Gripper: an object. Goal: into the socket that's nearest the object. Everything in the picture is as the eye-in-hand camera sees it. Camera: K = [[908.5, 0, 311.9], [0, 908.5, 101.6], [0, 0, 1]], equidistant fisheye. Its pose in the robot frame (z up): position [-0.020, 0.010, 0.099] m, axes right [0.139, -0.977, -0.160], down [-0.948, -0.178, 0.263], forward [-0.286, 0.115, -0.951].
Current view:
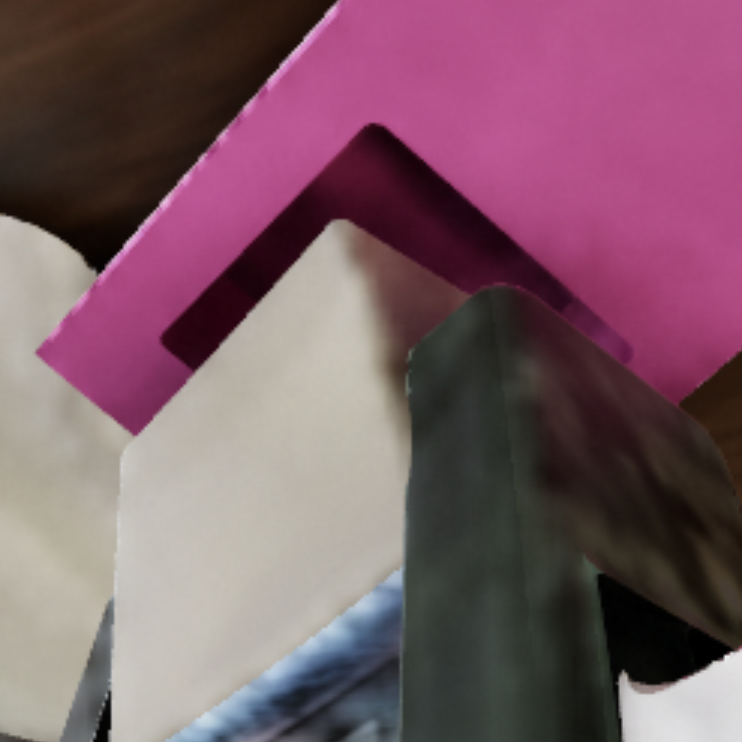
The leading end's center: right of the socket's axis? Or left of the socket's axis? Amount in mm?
Left, 1 mm

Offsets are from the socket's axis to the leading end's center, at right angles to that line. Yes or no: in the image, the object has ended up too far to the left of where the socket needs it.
Yes

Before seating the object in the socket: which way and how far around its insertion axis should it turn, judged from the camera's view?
clockwise 2.0°

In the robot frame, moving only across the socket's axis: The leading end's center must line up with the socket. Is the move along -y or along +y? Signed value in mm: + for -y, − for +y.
+1

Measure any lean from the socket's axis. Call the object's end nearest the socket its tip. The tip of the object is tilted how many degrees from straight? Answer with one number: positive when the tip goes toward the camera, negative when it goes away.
+6.2°

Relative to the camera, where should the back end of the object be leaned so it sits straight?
Toward the camera

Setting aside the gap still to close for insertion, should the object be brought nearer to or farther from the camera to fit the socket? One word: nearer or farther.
nearer

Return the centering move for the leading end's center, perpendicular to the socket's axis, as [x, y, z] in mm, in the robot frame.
[2.1, -1.1, 0.0]

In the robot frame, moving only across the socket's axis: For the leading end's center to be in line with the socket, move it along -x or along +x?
+x

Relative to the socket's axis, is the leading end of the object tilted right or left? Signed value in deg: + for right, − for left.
-17.8

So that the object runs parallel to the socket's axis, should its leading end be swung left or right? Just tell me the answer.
Right

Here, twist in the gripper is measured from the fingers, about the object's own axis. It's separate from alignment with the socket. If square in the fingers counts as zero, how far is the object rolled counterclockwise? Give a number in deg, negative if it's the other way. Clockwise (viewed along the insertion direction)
+1.0

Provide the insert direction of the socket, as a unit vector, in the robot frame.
[0.00, 0.00, -1.00]

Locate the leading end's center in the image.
(366, 416)

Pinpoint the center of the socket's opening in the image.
(392, 352)

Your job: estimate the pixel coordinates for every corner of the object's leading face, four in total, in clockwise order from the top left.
(333, 206), (599, 369), (389, 561), (118, 451)

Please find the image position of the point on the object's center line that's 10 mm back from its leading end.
(392, 510)

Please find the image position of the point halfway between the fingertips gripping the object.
(400, 529)

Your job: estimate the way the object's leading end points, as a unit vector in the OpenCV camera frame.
[-0.14, -0.39, 0.91]

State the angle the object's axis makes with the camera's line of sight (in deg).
44.6°

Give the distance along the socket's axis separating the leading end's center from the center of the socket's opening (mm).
7 mm

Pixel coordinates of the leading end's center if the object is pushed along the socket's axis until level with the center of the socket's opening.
(375, 369)
